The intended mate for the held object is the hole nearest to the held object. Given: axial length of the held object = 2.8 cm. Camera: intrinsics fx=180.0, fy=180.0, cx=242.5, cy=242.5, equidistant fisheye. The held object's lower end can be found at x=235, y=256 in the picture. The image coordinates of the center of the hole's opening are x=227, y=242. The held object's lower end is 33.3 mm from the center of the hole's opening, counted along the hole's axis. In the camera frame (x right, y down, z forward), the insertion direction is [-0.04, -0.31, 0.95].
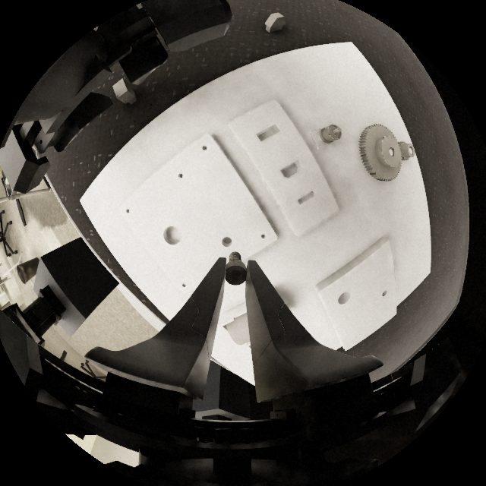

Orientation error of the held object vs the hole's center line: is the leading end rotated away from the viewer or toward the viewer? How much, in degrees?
0.9° away

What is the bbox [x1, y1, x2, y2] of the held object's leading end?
[229, 251, 240, 262]

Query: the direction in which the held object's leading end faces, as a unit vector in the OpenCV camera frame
[-0.06, -0.30, 0.95]

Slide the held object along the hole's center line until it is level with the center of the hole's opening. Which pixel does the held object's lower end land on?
x=235, y=241
